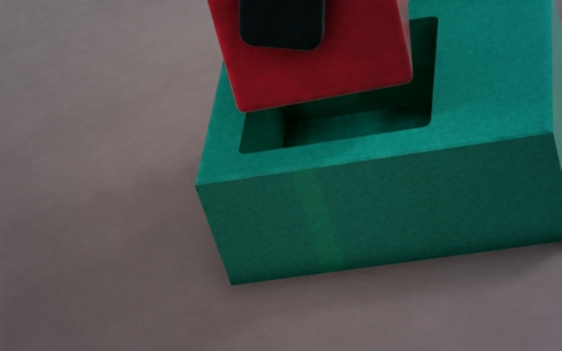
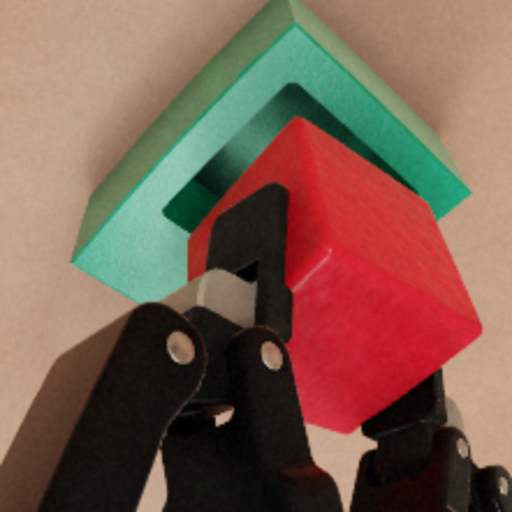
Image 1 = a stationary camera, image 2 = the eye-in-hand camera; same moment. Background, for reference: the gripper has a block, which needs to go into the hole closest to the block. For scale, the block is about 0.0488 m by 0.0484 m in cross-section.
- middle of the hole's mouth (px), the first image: (340, 83)
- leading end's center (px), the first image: (326, 56)
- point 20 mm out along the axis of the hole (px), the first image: (323, 24)
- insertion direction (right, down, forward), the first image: [0.26, 0.78, 0.57]
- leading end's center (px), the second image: (308, 219)
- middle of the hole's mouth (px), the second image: (293, 203)
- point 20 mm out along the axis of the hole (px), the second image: (300, 246)
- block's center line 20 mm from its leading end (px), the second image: (319, 269)
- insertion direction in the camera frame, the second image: [-0.20, -0.63, 0.75]
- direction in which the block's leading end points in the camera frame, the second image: [-0.21, -0.68, 0.70]
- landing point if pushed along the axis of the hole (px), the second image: (305, 202)
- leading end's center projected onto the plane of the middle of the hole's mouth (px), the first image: (333, 79)

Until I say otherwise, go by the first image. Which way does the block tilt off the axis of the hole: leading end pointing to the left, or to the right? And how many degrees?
3 degrees left

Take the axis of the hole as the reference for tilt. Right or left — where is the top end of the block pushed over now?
It is pushed over to the right.

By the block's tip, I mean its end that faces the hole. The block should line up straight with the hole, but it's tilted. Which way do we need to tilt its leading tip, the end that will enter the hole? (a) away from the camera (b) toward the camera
a

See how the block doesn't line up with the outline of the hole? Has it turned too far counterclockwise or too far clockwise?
counterclockwise

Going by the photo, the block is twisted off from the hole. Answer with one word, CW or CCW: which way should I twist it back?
CW

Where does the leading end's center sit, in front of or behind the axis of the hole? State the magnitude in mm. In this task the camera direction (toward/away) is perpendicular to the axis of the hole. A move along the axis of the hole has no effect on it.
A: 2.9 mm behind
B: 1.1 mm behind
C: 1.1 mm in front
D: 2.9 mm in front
A

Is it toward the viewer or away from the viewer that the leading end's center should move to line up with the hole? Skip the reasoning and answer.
toward

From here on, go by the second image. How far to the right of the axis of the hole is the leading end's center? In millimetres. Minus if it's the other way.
3.4

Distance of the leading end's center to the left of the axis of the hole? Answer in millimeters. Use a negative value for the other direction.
-3.4

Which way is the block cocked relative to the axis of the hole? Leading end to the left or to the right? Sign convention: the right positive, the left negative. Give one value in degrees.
-1
